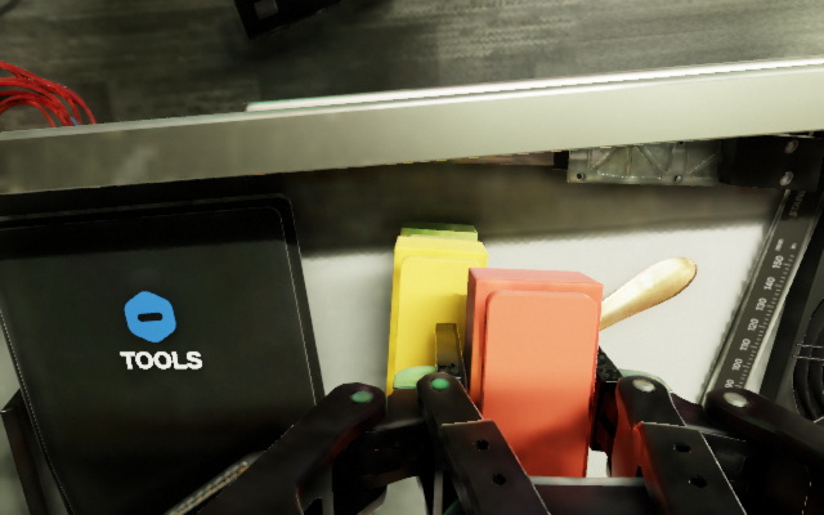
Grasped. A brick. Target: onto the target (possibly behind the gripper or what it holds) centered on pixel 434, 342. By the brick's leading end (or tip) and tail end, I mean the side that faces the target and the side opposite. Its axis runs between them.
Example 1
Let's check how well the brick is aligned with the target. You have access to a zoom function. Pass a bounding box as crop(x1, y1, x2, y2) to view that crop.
crop(320, 165, 670, 515)
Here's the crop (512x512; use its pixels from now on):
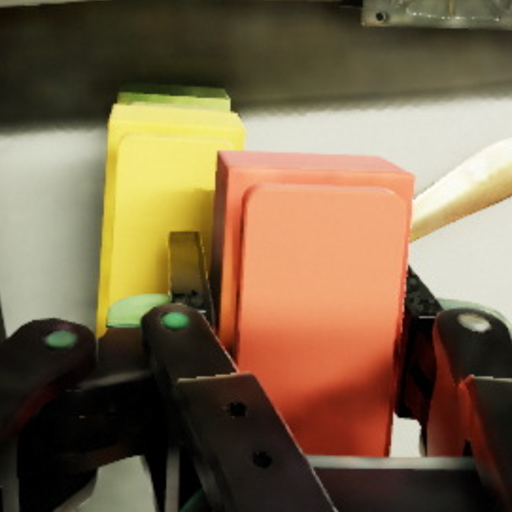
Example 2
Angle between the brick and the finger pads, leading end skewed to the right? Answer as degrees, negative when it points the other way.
+1
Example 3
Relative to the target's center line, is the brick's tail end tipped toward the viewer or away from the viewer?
toward
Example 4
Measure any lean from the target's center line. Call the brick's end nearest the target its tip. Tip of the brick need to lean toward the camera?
Yes
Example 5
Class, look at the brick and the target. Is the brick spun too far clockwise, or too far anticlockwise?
anticlockwise
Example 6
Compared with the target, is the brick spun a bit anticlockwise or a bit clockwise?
anticlockwise
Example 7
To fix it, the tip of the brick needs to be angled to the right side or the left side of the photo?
It needs to be angled to the right side.
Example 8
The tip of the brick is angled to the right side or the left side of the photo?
It is angled to the left side.
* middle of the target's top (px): (167, 259)
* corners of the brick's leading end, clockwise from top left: (216, 149), (381, 155), (355, 458), (200, 451)
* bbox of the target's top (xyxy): [101, 133, 237, 375]
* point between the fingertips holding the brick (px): (271, 268)
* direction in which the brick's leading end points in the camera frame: [0.01, -0.14, 0.99]
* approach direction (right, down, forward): [0.03, -0.23, 0.97]
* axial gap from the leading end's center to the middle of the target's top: 26 mm
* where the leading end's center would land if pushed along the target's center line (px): (269, 258)
